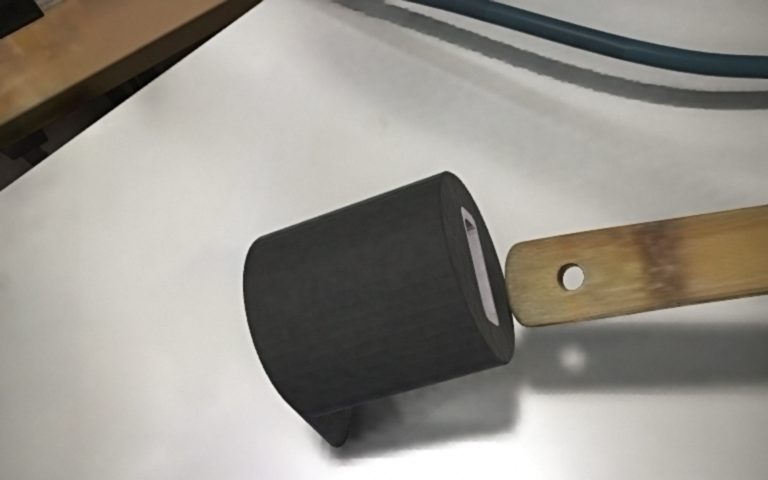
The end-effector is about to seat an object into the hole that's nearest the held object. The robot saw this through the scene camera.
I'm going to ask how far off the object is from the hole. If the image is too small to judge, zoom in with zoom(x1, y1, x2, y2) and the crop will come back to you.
zoom(408, 120, 768, 480)
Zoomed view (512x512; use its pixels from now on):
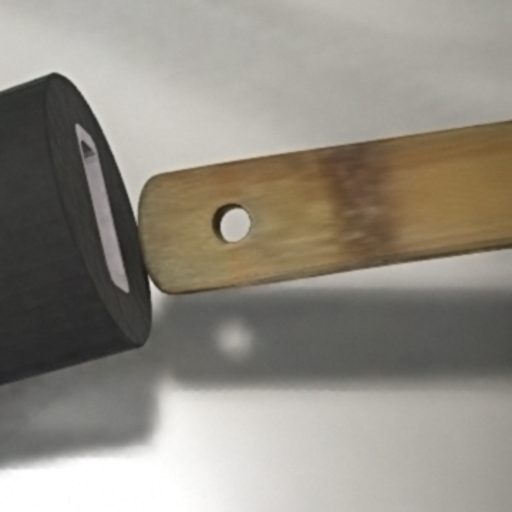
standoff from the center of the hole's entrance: 3.3 mm
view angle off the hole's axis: 77 deg
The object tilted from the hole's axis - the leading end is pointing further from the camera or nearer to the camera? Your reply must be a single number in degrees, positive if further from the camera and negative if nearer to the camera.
+3
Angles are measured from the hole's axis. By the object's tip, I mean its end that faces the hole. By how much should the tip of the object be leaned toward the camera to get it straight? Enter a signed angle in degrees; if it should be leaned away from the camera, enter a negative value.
3°
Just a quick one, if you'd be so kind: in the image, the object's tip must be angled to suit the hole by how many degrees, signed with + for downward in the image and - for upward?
+8°
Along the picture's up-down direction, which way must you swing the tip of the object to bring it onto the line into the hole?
Downward
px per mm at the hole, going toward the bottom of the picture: 5.1
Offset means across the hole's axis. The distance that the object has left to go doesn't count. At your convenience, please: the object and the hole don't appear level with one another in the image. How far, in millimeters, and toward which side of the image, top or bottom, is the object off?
Toward the bottom, 8.4 mm
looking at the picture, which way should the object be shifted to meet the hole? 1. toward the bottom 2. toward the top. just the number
2
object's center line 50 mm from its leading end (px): (395, 202)
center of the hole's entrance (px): (102, 207)
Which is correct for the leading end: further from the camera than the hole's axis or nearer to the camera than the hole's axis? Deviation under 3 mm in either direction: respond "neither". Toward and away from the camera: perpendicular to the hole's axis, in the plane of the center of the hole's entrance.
further
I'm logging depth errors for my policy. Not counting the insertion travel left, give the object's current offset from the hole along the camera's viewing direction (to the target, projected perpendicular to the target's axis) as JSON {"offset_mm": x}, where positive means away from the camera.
{"offset_mm": 10.6}
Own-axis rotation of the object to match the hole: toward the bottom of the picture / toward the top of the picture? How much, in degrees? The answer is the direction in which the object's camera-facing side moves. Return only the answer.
up, 10 deg
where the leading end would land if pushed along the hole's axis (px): (125, 243)
